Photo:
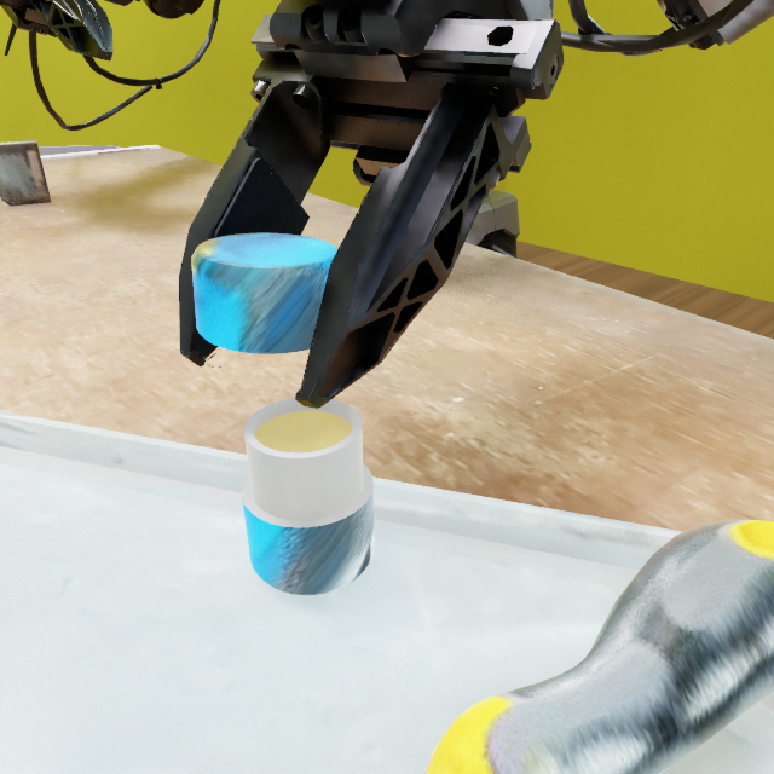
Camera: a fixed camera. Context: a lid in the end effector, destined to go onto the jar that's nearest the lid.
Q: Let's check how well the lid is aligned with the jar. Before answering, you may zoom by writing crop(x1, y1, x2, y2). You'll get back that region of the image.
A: crop(130, 210, 500, 580)
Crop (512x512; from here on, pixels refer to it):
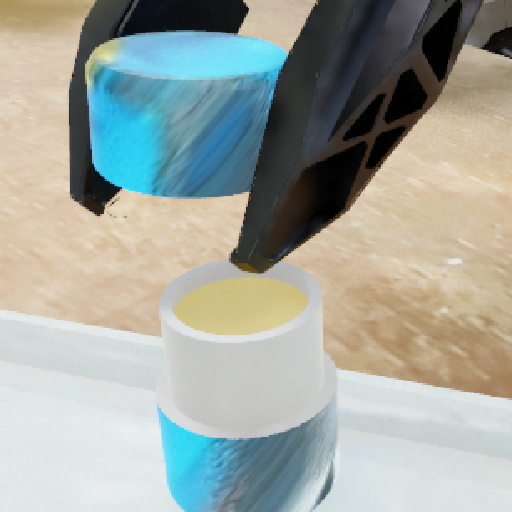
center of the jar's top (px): (240, 297)
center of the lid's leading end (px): (194, 161)
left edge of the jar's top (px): (157, 304)
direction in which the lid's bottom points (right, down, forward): [-0.05, 0.90, 0.44]
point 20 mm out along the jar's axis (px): (232, 187)
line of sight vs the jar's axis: 59 deg
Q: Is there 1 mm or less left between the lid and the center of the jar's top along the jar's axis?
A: no
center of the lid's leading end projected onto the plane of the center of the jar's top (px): (204, 258)
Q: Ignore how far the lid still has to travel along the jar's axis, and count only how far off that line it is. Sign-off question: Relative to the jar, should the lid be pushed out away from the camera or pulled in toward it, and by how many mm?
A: In toward the camera, 15 mm
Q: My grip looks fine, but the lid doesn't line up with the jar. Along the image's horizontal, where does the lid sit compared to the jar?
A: To the left of it.
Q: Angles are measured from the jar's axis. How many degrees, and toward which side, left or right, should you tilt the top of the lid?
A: 4 degrees, left
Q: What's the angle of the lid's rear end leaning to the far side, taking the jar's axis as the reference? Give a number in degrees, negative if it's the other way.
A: 1
